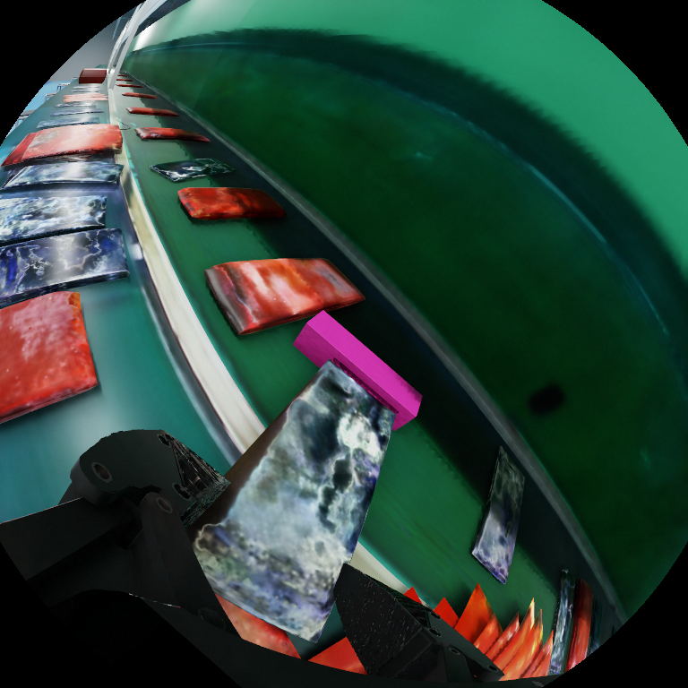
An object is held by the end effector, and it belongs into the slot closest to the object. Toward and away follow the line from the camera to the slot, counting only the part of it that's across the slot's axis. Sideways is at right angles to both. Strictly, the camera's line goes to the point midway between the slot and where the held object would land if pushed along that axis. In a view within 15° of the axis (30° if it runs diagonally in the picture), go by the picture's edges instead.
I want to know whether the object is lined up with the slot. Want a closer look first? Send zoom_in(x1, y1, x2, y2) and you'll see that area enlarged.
zoom_in(120, 260, 480, 620)
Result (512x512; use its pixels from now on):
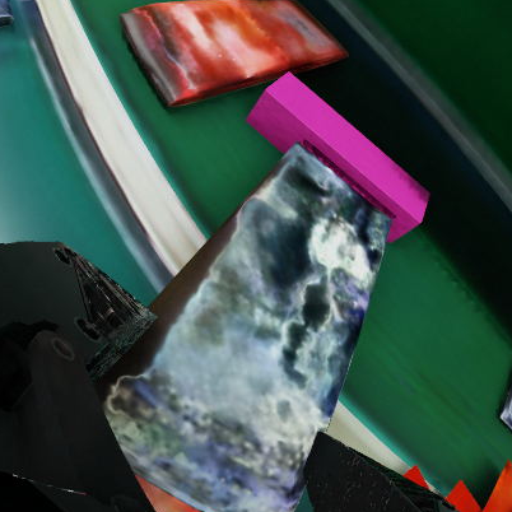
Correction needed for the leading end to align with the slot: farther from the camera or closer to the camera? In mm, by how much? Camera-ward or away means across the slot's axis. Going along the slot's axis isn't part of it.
farther, 4.7 mm
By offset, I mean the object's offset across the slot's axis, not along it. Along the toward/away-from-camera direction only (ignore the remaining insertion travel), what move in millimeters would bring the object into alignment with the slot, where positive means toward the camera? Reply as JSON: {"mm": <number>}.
{"mm": -4.7}
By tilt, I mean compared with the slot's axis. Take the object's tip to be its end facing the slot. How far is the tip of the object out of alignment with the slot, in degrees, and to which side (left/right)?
3 degrees, left
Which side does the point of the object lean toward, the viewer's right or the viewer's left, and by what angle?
The viewer's left, 3°
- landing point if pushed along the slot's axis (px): (349, 174)
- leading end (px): (345, 181)
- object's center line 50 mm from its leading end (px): (321, 228)
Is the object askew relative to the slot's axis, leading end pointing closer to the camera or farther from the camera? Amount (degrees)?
farther, 9 degrees
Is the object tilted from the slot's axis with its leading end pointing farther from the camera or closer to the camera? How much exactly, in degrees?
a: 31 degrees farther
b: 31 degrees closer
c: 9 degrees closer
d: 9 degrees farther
d
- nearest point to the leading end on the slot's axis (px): (344, 188)
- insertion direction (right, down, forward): [0.40, -0.45, 0.80]
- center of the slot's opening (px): (349, 180)
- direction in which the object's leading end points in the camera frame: [0.30, -0.34, 0.89]
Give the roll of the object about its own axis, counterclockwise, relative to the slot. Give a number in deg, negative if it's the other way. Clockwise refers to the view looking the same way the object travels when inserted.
0
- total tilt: 10 degrees
